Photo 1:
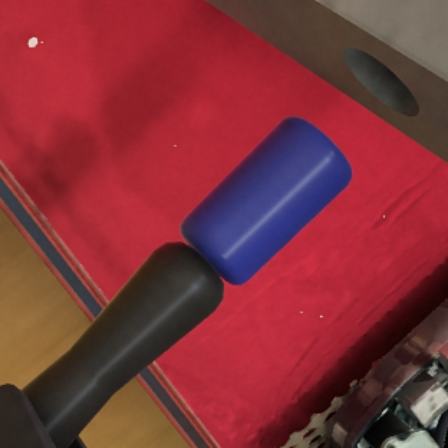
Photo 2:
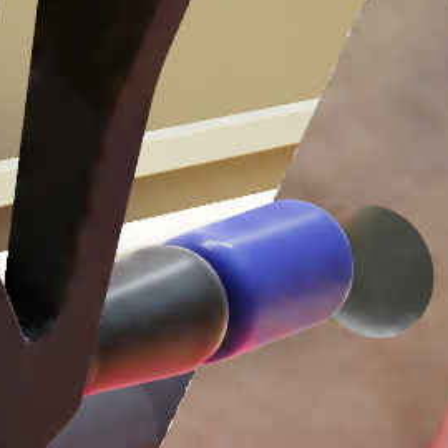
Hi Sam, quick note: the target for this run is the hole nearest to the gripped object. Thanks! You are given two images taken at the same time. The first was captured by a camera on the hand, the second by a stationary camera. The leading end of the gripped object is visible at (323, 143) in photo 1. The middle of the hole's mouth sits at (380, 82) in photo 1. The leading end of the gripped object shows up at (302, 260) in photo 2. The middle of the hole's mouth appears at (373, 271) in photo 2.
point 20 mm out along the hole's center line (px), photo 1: (282, 183)
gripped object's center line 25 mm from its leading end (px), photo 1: (199, 266)
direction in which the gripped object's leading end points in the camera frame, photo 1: [0.69, -0.71, -0.14]
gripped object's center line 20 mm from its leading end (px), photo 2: (206, 295)
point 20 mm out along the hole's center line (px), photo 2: (286, 305)
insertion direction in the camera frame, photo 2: [0.46, -0.15, 0.87]
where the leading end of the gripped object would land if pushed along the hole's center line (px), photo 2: (356, 240)
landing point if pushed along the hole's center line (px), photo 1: (387, 77)

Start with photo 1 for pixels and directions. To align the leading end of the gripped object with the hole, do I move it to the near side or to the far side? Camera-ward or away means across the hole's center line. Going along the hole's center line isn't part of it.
far side

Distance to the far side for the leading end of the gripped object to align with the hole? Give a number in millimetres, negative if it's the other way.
3.8

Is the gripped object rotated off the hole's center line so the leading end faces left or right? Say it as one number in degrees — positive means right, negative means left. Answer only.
1

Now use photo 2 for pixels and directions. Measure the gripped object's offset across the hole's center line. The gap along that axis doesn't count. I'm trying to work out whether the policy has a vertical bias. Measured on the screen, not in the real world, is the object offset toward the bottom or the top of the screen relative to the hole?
Top

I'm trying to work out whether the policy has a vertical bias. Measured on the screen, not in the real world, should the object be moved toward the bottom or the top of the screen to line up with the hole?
Bottom
